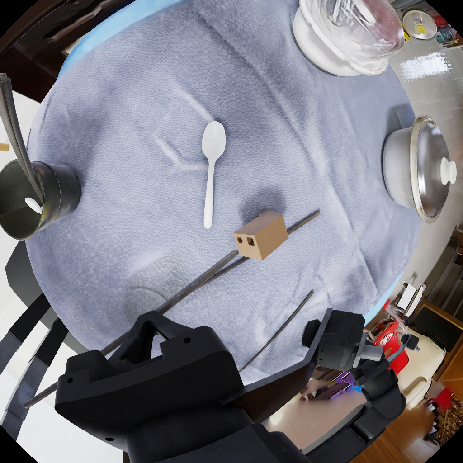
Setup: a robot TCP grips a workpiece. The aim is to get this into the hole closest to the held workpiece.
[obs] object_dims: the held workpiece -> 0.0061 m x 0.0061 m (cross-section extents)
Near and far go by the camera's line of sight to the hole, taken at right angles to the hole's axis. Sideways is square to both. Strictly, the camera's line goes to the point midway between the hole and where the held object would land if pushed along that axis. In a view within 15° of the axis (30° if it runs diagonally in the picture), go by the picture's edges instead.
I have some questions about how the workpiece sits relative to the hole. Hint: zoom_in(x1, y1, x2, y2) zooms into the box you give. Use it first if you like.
zoom_in(200, 200, 300, 300)
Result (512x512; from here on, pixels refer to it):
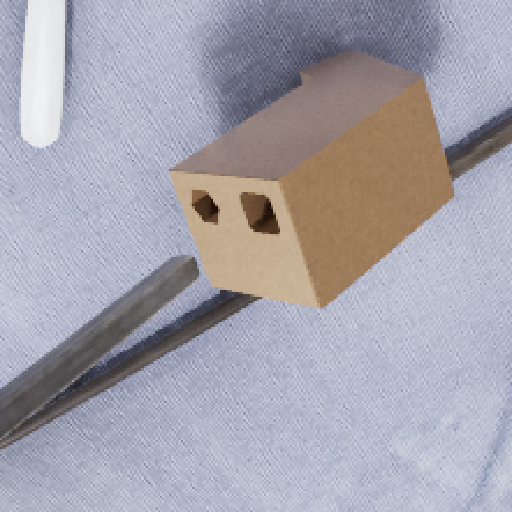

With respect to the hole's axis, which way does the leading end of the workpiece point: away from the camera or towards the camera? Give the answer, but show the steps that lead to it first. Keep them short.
If it were straight, the workpiece would be seen about 60° from end-on
It's seen about 47° from end-on
Its tail end leans 60 - 47 = 13° towards the camera, so its leading end points away from the camera
So: Away

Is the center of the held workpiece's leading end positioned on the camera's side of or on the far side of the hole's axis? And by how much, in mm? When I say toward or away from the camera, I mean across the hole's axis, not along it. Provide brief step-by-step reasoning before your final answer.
Leading end at [190, 263], hole at [259, 213]
Gap along the axis ≈ 26.9 mm
Pushed straight in, it lands at [273, 204]
Its miss has a component of 16.7 px towards the camera
Scale that way ≈ 2.51 px/mm
Offset = 16.7 / 2.51 = 6.7 mm
So: Camera's side, 6.7 mm

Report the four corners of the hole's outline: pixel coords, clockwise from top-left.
[236, 191], [268, 194], [282, 235], [250, 231]

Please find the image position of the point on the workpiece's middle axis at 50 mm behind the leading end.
[34, 388]

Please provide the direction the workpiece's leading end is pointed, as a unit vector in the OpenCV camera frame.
[0.59, -0.40, 0.70]

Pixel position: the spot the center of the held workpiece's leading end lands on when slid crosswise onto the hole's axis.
[177, 272]

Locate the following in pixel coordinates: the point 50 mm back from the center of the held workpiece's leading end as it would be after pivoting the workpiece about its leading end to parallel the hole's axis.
[7, 392]
